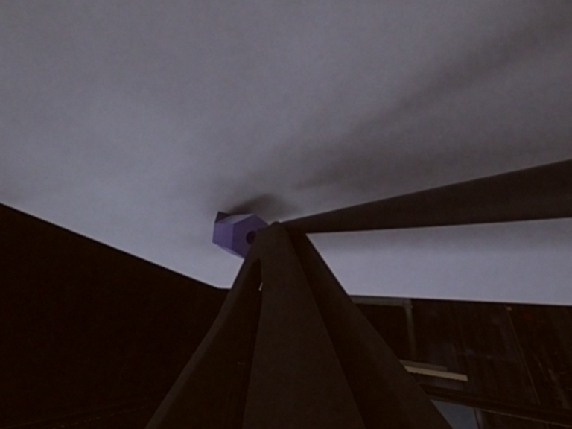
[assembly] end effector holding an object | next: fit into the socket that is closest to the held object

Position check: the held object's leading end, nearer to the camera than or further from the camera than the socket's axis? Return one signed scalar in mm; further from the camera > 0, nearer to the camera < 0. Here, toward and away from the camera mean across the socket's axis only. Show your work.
Leading end at [258, 231], socket at [252, 237]
Gap along the axis ≈ 16.9 mm
Pushed straight in, it lands at [246, 230]
Its miss has a component of 7.4 px nearer to the camera
Scale that way ≈ 1.73 px/mm
Offset = 7.4 / 1.73 = 4.3 mm
Answer: -4.3
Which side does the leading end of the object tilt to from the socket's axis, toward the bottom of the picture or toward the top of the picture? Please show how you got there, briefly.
Leading end at [258, 231]
50 mm back along its center line: [328, 221]
If it were straight, that would be at [329, 239]
The difference has a component of 17.0 px toward the top of the picture
At about 3.55 px/mm, that's 17.0 / 3.55 = 4.8 mm
Its back end leans asin(4.8 / 50) = 6° that way, so its leading end points toward the bottom of the picture
Answer: down
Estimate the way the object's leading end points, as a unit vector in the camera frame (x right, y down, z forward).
[-0.50, 0.12, 0.86]
